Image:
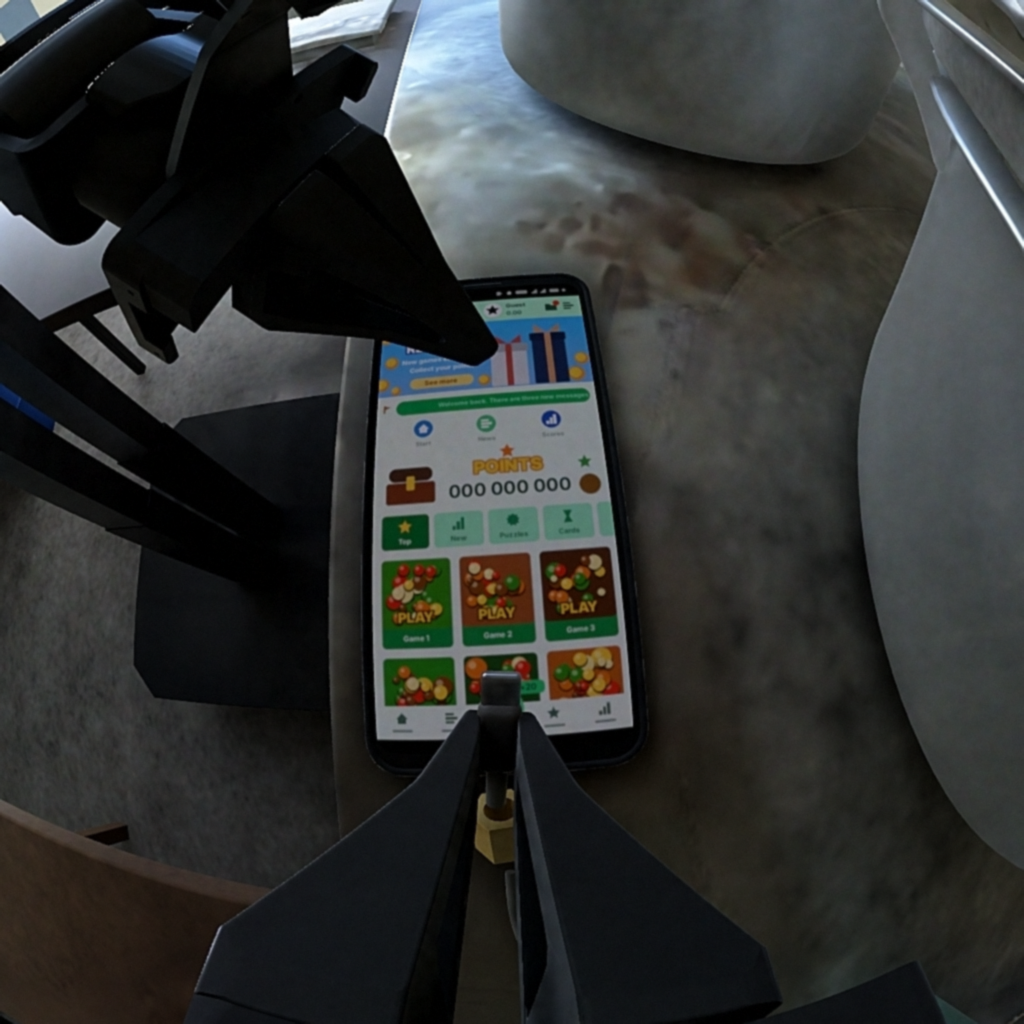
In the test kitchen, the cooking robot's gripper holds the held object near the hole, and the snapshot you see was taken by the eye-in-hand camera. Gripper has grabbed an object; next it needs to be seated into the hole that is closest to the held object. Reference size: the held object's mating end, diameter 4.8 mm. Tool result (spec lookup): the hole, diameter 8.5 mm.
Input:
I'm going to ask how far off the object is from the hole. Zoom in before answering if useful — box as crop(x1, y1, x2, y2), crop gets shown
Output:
crop(390, 710, 590, 910)
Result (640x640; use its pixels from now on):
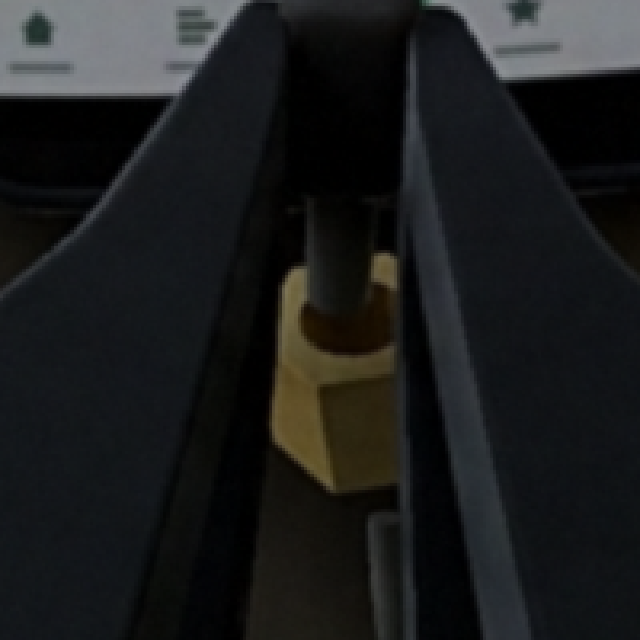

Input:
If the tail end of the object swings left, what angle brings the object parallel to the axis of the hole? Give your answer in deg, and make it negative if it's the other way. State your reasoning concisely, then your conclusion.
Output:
Leading end at (338, 293)
20 mm back along its center line: (347, 91)
If it were straight, that would be at (310, 91)
The difference has a component of 36.5 px right
At about 15.04 px/mm, that's 36.5 / 15.04 = 2.4 mm
Its tail end leans asin(2.4 / 20) = 7° that way, so its leading end points left
Final answer: 7

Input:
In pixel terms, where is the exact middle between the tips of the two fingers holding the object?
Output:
(348, 67)

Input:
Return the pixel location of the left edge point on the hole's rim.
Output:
(297, 323)

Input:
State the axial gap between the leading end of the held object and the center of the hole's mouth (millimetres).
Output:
5.8 mm

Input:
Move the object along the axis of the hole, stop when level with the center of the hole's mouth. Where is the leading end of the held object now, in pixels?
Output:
(345, 343)
